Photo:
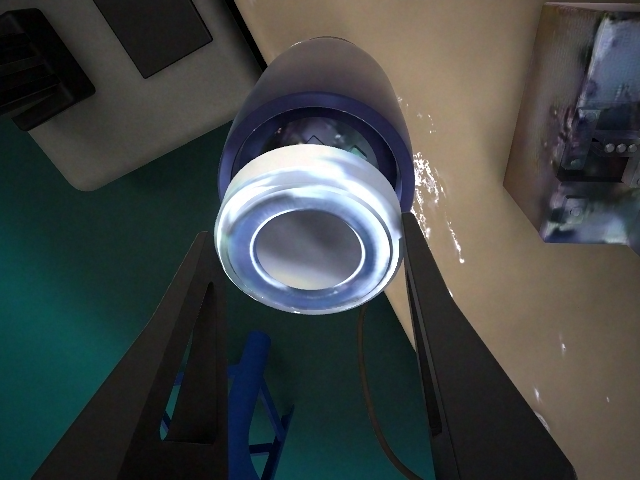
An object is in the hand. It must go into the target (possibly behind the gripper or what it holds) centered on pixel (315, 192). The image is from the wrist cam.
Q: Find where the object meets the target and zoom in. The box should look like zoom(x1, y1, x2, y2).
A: zoom(110, 0, 490, 380)
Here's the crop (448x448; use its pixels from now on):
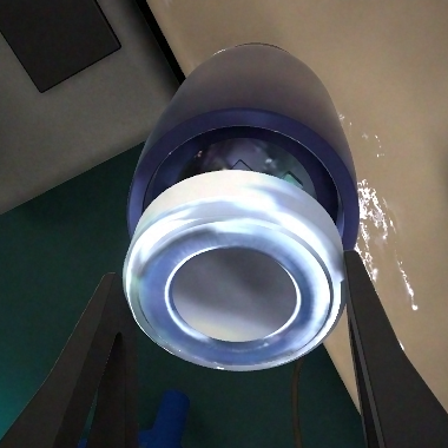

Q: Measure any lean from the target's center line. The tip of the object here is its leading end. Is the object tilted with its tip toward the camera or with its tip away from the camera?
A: It's tilted 9.6° with its tip toward the camera.

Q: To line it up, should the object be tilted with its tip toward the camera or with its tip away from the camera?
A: Tilt it 9.6° with its tip away from the camera.

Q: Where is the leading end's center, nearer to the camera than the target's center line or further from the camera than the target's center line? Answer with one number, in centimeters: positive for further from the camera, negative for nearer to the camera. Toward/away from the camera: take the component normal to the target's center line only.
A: 0.39

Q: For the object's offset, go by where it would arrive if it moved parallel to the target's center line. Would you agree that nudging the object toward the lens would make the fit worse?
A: No

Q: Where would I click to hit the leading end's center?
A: [237, 264]

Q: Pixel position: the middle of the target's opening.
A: [242, 227]

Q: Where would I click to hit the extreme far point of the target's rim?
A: [233, 311]

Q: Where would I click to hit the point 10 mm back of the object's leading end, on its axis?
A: [235, 287]

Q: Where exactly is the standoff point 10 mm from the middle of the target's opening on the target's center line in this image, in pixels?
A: [241, 241]

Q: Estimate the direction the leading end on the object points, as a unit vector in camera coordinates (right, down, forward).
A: [0.04, -0.64, 0.77]

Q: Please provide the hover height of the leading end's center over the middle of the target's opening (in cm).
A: 1.77 cm

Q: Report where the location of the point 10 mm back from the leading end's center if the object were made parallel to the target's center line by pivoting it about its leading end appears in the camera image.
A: [235, 282]

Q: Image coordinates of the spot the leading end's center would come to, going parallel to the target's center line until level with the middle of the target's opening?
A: [240, 238]

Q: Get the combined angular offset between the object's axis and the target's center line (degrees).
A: 9.7°
